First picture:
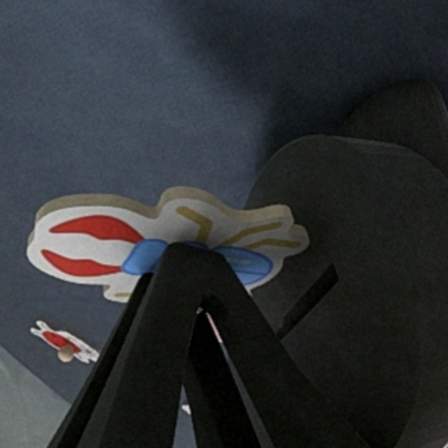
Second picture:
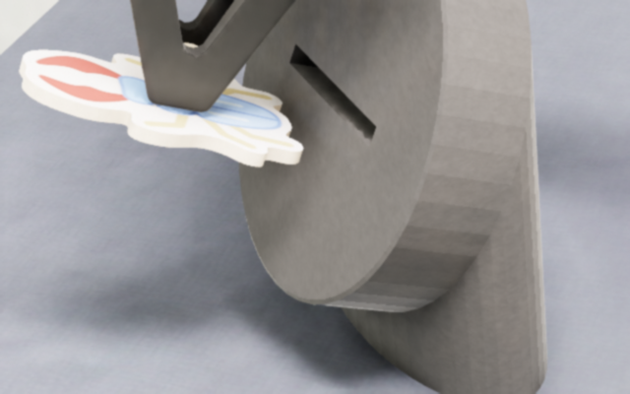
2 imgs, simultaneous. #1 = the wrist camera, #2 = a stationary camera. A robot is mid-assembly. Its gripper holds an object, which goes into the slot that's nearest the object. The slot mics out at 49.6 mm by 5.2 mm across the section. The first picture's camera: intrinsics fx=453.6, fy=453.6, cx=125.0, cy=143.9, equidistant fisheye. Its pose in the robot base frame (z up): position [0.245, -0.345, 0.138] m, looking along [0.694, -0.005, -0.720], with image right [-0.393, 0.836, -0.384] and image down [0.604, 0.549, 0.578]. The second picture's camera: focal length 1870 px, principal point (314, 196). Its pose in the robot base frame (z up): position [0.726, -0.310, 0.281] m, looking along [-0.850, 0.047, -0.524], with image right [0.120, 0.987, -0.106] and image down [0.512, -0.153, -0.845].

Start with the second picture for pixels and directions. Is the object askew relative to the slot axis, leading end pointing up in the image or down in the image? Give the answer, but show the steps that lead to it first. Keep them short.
Leading end at (290, 129)
50 mm back along its center line: (90, 87)
If it were straight, that would be at (98, 102)
The difference has a component of 12.6 px up in the image
At about 4.31 px/mm, that's 12.6 / 4.31 = 2.9 mm
Its back end leans asin(2.9 / 50) = 3° that way, so its leading end points down in the image
=> Down
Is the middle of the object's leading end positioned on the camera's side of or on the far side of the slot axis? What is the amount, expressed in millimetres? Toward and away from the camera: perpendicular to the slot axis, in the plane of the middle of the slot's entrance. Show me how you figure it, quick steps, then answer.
The second picture: leading end at (290, 129), slot at (330, 93)
The first picture: leading end at (274, 270), slot at (291, 319)
Let g be the gap along the axis, d the offset away from the second picture's camera, and s the offset downward in the second picture
s ≈ 10.1 mm
In the second picture it looks 8.4 mm out along the axis: 0.88 g + 0.47 d - 0.01 s = 8.4
In the first picture it looks 4.2 mm out along the axis: 0.87 g - 0.35 d + 0.36 s = 4.2
Solving: g = 4.5 mm, d = 9.6 mm
=> Far side, 9.6 mm
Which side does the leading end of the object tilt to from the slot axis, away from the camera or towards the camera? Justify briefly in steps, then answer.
If it were straight, the object would be seen about 63° from end-on
It's seen about 73° from end-on
Its back end leans 73 - 63 = 10° away from the camera, so its leading end points towards the camera
=> Towards
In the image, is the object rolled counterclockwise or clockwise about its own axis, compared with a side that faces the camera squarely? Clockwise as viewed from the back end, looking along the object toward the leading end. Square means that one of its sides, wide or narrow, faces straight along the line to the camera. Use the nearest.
Clockwise
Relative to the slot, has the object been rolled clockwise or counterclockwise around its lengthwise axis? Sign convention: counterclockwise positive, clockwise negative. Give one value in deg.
-1
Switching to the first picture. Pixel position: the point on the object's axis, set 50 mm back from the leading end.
(100, 244)
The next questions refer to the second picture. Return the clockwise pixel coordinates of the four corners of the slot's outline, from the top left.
(295, 43), (376, 126), (369, 147), (289, 63)
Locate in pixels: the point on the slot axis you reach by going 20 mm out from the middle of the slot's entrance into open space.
(256, 81)
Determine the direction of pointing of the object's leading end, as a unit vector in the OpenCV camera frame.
[0.93, 0.19, 0.30]
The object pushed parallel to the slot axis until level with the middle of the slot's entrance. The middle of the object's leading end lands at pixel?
(306, 132)
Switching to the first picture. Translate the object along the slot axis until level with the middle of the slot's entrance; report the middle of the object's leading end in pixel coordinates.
(288, 270)
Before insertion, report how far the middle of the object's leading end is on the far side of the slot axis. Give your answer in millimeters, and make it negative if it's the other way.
+1.5
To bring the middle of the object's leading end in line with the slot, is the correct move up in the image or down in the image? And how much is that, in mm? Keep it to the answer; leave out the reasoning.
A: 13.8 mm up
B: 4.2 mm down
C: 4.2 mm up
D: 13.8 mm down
D
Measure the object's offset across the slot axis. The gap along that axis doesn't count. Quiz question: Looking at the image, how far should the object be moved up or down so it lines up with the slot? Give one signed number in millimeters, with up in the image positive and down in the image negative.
-13.8 mm
